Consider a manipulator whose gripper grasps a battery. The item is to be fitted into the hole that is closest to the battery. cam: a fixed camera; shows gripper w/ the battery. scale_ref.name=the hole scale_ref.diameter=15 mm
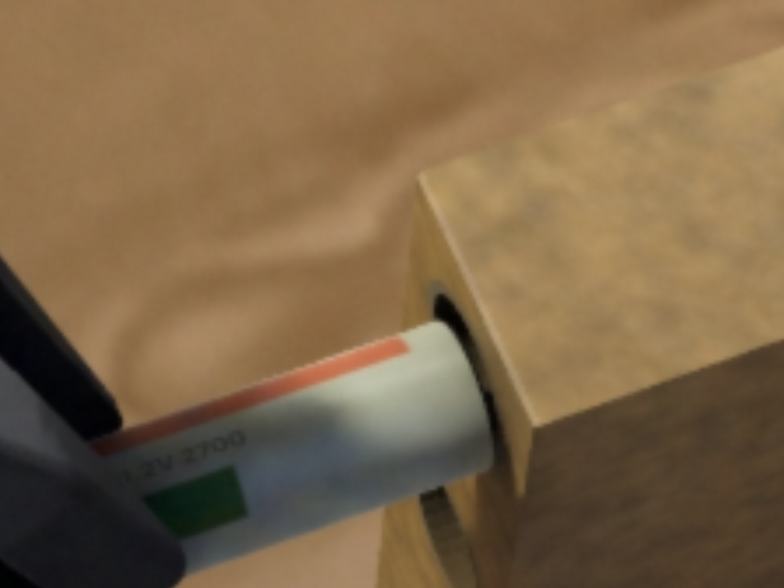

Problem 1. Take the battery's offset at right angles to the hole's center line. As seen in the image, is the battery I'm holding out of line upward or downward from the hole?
downward
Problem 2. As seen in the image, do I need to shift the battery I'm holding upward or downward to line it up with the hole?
upward
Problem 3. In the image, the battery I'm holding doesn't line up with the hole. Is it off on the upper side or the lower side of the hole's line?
lower
